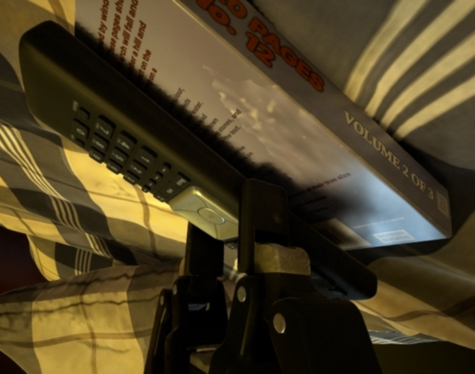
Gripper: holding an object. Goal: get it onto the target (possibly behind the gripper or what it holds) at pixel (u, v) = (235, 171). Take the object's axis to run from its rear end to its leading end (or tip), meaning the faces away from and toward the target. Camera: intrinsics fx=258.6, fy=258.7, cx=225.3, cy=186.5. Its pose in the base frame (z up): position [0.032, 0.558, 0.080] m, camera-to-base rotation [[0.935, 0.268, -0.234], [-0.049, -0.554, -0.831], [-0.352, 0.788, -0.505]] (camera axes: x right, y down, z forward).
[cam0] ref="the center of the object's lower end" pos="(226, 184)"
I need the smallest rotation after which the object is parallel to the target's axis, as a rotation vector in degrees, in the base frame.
[1, 1, 0]

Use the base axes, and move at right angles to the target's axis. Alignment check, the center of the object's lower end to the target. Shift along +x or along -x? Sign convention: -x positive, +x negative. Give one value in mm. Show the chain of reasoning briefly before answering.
Move right ≈ 1.5 mm, along [0.96, -0.27, 0.00]
Move to the far side ≈ -7.3 mm, along [-0.27, -0.96, 0.00]
x: 1.5 × 0.96 + -7.3 × -0.27 = 3.4 mm
Answer: -3.4

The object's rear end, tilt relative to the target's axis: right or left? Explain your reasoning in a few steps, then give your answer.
Leading end at (226, 184)
20 mm back along its center line: (210, 216)
If it were straight, that would be at (211, 217)
The difference has a component of 1.2 px left
At about 2.06 px/mm, that's 1.2 / 2.06 = 0.6 mm
Its rear end leans asin(0.6 / 20) = 2° that way, so its leading end points right
Answer: left

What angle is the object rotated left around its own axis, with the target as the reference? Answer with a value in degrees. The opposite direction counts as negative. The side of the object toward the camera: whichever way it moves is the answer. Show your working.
Across its leading end, its midline runs from (58, 60) to (339, 268)
Matched to the target, that would run from (58, 65) to (343, 268)
So it's rolled about 2° right
Answer: -2

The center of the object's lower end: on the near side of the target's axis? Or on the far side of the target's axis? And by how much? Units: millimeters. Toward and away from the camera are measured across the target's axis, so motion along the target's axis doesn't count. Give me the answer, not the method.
far side, 7.3 mm

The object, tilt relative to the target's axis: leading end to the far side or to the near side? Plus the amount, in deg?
far side, 1°

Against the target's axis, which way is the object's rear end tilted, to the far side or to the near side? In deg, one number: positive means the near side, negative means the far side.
1

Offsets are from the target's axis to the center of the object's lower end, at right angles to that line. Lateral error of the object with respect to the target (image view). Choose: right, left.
Left

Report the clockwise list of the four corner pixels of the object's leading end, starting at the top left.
(58, 22), (370, 267), (314, 269), (58, 88)

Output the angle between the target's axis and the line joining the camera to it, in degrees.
56°

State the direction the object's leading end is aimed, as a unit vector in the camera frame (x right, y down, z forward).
[0.38, -0.77, 0.52]

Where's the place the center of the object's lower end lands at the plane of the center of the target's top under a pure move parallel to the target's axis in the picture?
(229, 177)
